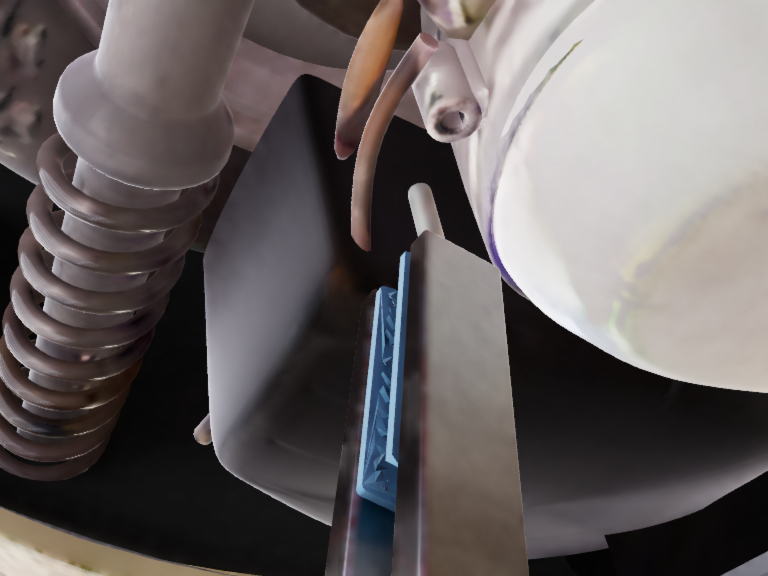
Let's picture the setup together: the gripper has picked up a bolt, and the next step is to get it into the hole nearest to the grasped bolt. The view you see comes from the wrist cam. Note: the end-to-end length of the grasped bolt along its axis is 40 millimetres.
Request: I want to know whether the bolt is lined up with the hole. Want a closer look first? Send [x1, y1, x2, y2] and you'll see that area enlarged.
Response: [300, 50, 510, 260]
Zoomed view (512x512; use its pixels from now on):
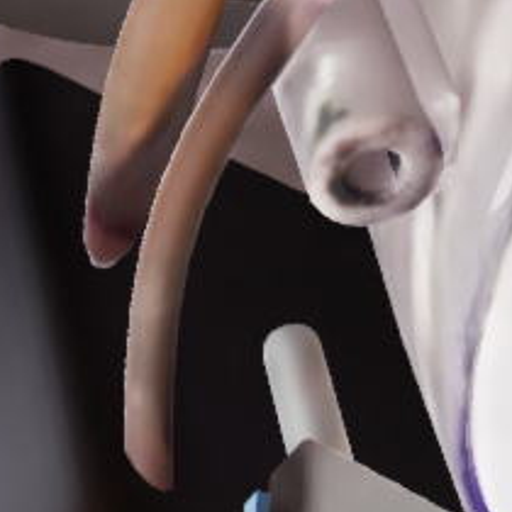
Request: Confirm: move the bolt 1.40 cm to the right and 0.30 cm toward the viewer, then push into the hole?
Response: No. Tilt the bolt's tail end 8 degrees away from the viewer, pivoting on its leading end. Then make that move, and slide it straight in.
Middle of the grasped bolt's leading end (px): (290, 343)
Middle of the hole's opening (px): (376, 175)
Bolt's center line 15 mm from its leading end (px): (315, 439)
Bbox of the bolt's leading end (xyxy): [261, 320, 318, 366]
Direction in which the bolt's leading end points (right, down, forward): [-0.14, -0.71, 0.69]
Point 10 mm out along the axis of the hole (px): (399, 239)
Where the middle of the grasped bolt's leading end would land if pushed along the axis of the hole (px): (259, 238)
